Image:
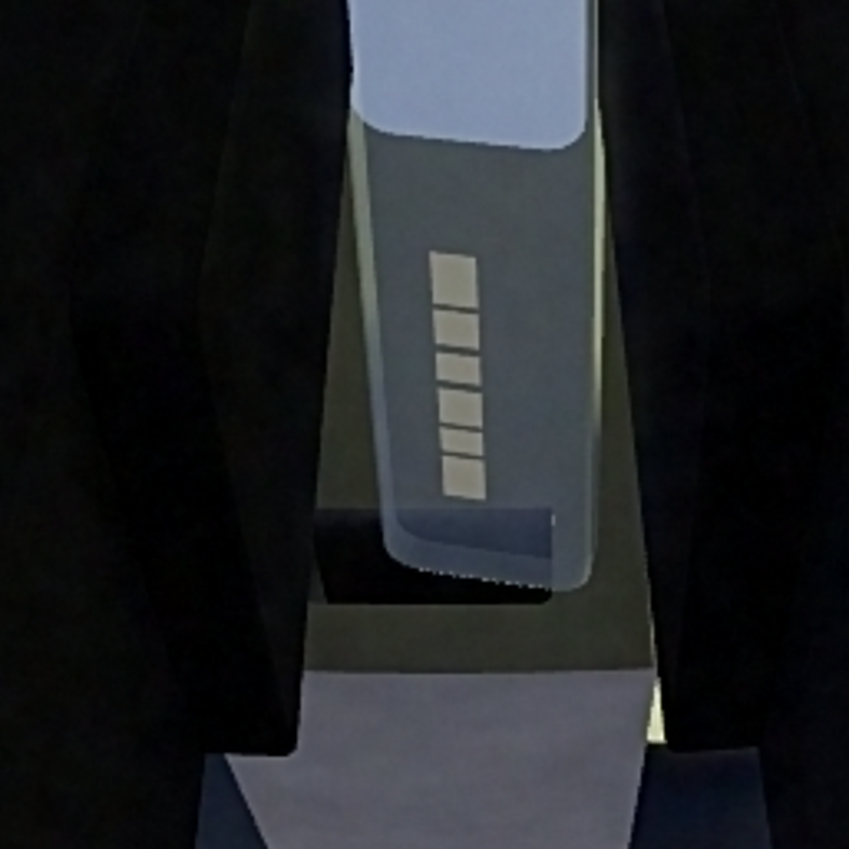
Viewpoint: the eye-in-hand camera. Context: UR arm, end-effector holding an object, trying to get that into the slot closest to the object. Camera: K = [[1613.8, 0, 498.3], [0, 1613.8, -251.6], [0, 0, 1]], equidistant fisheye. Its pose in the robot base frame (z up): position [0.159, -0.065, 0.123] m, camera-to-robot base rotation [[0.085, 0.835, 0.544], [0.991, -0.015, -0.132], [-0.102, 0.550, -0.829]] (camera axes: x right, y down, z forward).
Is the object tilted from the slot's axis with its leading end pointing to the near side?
yes

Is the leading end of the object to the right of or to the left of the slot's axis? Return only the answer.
right

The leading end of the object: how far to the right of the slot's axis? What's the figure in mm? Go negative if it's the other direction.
4.0

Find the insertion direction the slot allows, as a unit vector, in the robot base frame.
[1.00, -0.07, 0.00]

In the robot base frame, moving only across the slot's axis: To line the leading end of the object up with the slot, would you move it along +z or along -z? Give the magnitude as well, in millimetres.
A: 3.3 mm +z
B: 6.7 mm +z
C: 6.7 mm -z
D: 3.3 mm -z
C

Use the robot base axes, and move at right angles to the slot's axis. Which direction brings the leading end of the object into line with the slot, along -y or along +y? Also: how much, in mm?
-y, 5.3 mm

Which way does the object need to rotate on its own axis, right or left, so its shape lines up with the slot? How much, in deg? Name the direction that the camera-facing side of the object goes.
right, 13°

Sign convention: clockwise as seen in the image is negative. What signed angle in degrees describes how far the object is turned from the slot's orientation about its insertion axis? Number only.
-13

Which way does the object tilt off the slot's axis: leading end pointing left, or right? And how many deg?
left, 1°

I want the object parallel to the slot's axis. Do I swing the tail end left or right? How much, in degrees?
left, 1°

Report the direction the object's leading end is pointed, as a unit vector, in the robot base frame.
[0.97, -0.03, 0.26]

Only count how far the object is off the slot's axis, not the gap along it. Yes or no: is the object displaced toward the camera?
Yes

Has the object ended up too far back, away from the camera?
No
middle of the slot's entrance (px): (427, 555)
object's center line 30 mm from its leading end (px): (475, 165)
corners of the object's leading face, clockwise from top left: (398, 536), (596, 564), (587, 597), (386, 567)
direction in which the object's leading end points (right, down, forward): [0.02, 0.95, 0.32]
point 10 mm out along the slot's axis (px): (419, 485)
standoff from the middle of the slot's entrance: 12.0 mm
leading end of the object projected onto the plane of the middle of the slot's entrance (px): (494, 646)
